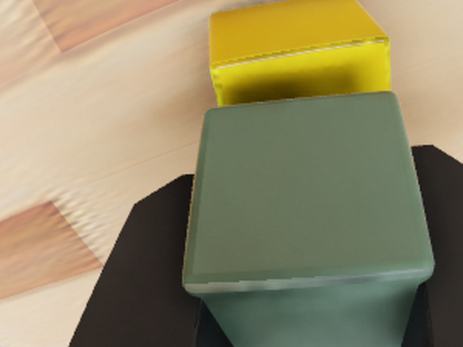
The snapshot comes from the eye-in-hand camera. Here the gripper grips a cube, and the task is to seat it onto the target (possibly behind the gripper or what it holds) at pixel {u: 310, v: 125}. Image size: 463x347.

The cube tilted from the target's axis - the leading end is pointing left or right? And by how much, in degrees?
Right, 11.1°
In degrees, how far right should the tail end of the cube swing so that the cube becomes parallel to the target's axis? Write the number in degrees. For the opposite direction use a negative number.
+11.1
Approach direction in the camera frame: [-0.16, -0.62, 0.77]
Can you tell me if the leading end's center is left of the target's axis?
Yes
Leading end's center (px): [308, 159]
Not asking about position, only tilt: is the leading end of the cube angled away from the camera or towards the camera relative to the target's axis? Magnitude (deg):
Towards, 11.6°
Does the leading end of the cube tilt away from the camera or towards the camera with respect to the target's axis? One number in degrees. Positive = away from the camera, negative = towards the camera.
-11.6
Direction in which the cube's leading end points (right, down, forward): [-0.02, -0.80, 0.60]
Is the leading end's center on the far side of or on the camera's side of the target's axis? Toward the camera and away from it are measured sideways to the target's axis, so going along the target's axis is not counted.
Far side
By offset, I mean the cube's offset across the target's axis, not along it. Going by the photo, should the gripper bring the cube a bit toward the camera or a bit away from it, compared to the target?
A bit toward the camera, 2 mm.
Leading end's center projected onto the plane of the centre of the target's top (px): [302, 139]
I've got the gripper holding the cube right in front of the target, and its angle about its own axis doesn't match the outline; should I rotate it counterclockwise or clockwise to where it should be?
Rotate it 2.0° clockwise.
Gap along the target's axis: 6 mm
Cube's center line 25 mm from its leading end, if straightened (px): [342, 274]
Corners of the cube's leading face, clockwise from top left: [201, 104], [397, 84], [392, 203], [242, 216]
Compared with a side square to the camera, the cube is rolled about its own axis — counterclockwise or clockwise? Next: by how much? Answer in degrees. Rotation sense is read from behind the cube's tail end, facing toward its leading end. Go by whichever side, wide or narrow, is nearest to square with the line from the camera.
Counterclockwise, 4.3°
